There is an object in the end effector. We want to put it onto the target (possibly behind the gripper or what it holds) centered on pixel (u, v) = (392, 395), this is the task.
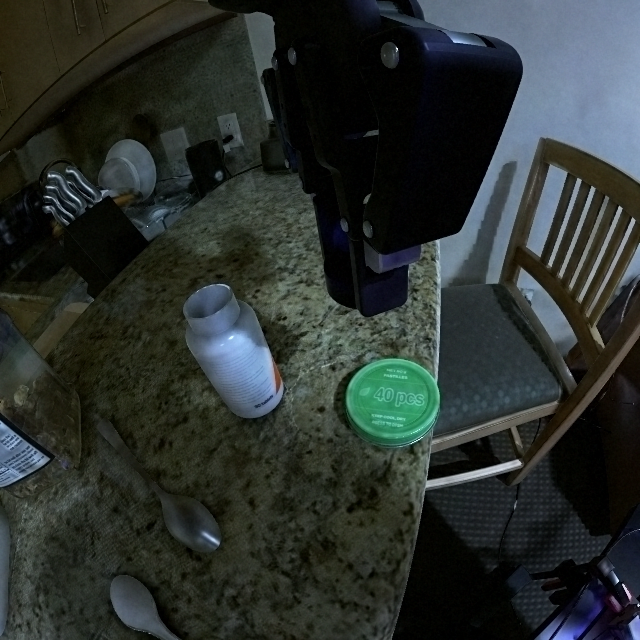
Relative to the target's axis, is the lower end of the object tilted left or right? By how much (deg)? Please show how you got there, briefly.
Lower end at [367, 282]
10 mm back along its center line: [366, 266]
If it were straight, that would be at [366, 266]
The difference has a component of 0.1 px right
At about 2.13 px/mm, that's 0.1 / 2.13 = 0.0 mm
Its back end leans asin(0.0 / 10) = 0° that way
Final answer: 0°
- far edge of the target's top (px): [391, 357]
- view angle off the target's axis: 32°
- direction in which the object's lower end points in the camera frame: [0.15, 0.72, 0.68]
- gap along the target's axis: 102.9 mm
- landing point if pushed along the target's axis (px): [373, 397]
